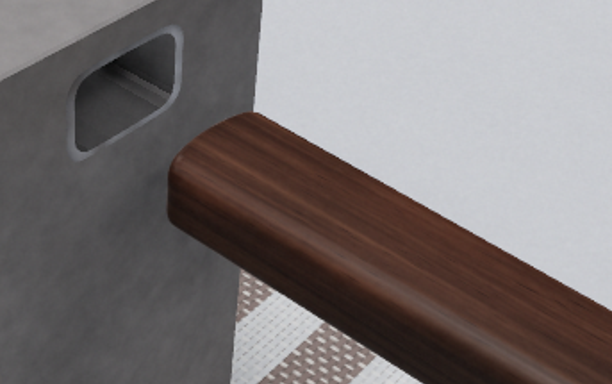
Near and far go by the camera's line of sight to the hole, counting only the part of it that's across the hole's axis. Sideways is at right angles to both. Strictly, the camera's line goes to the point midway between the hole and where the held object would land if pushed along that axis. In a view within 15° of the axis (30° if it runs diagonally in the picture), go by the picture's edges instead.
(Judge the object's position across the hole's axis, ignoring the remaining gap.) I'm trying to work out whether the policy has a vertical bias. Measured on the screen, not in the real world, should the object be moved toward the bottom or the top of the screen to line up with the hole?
Top
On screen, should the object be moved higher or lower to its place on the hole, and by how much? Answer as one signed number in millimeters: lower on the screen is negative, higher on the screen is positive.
+2.6 mm
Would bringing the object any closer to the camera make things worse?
No
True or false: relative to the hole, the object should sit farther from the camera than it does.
False
